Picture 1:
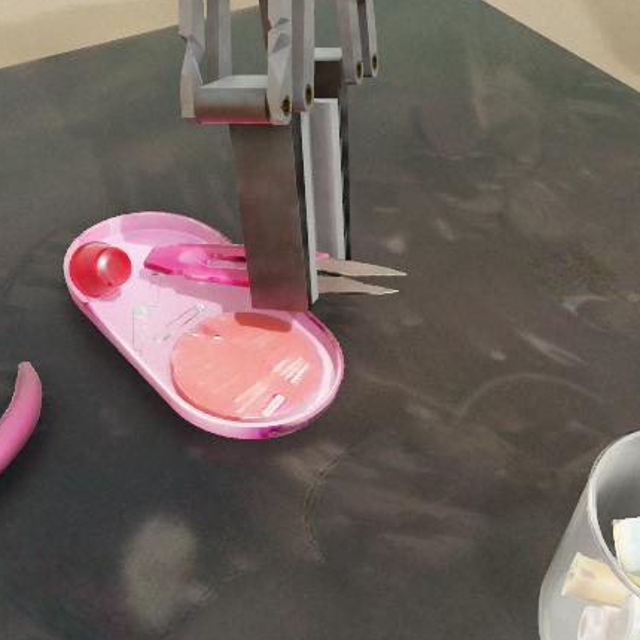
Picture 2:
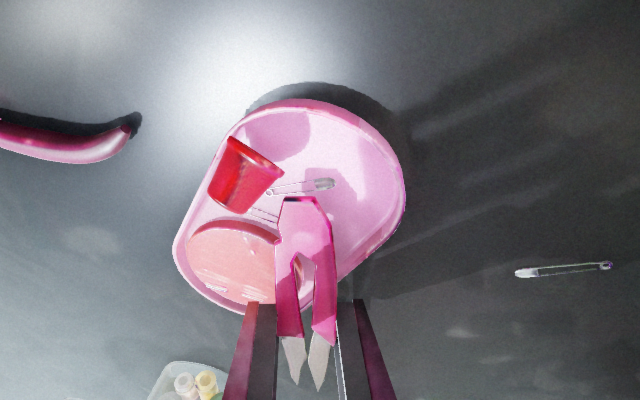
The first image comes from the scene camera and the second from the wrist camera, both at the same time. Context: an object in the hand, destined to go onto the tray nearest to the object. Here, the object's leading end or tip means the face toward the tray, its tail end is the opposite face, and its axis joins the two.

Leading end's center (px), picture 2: [307, 304]
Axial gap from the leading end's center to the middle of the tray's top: 11.8 mm
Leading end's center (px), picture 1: [271, 271]
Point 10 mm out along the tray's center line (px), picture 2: [261, 260]
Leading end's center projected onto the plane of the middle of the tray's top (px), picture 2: [314, 280]

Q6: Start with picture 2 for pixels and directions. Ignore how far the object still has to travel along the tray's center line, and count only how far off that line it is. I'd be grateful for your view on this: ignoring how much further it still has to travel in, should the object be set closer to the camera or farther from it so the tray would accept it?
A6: closer
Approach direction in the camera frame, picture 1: [-0.11, 0.67, 0.74]
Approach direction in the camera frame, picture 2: [0.23, -0.64, 0.74]
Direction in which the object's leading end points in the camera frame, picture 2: [0.18, -0.47, 0.87]
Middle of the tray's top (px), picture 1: [200, 308]
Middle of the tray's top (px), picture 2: [270, 240]

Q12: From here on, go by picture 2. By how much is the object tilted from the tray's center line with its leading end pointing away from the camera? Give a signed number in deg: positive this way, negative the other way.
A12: 13

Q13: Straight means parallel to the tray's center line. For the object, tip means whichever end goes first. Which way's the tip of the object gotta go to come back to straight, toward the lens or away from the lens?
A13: Toward
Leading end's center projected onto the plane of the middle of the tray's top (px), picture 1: [269, 297]
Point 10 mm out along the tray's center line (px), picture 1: [200, 287]
